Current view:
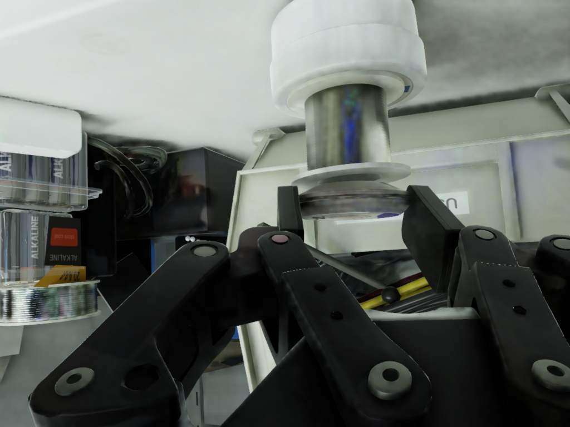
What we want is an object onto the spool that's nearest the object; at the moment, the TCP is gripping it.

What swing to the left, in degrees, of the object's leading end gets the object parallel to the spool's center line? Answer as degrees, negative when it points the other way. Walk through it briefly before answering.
Leading end at (349, 186)
10 mm back along its center line: (351, 213)
If it were straight, that would be at (351, 213)
The difference has a component of 0.9 px to the left
At about 2.75 px/mm, that's 0.9 / 2.75 = 0.3 mm
Its tail end leans asin(0.3 / 10) = 2° that way, so its leading end points to the right
Answer: 2
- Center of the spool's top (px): (349, 180)
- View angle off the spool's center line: 81°
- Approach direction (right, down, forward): [-0.06, -0.99, 0.10]
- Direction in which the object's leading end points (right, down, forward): [-0.03, -1.00, 0.09]
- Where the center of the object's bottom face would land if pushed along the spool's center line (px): (349, 181)
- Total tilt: 2°
